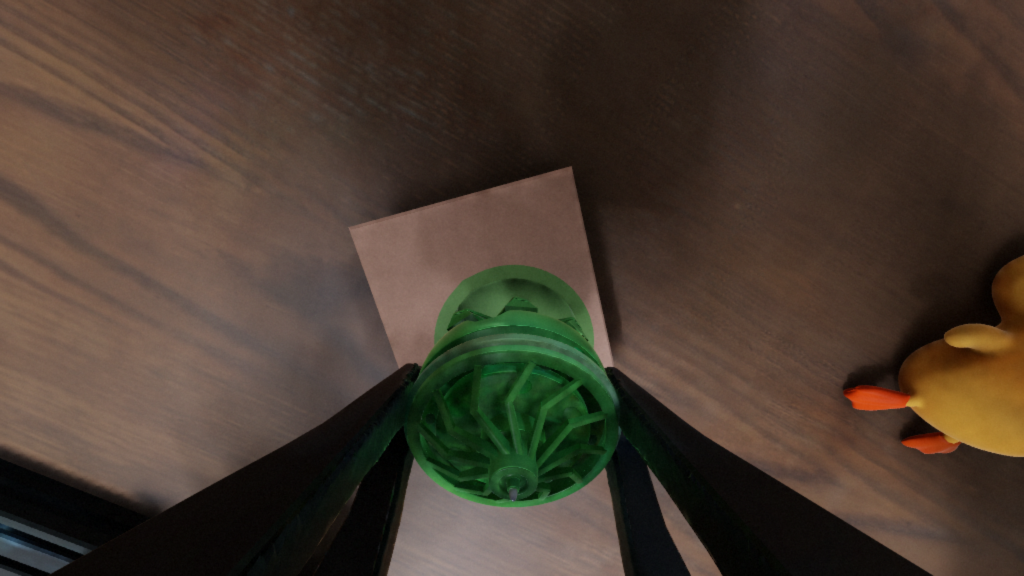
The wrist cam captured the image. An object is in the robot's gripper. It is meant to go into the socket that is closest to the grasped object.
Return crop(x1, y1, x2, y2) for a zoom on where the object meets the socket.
crop(290, 170, 670, 550)
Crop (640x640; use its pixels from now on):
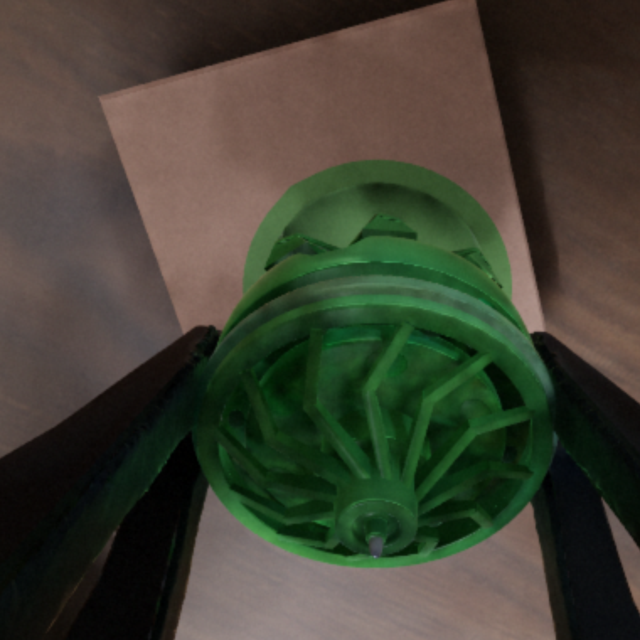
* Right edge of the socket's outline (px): (489, 293)
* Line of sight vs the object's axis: 38°
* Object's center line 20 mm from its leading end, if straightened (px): (373, 405)
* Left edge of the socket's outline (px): (263, 290)
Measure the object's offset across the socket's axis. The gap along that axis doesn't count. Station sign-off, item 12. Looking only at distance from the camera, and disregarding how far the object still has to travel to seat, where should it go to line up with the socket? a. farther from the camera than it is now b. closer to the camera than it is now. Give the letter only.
a
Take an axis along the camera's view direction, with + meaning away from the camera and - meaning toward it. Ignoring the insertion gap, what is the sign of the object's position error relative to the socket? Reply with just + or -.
-
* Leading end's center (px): (374, 341)
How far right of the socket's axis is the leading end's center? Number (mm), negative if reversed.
-0.4
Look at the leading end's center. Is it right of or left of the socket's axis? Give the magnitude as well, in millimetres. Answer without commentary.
0.4 mm left
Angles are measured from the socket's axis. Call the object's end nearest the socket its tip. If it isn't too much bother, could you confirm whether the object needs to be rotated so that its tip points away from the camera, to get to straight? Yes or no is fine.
Yes
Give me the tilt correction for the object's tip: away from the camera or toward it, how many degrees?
Away from the camera, 12°
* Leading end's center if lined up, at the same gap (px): (376, 361)
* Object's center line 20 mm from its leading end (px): (374, 429)
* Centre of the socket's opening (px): (376, 292)
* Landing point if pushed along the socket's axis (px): (375, 275)
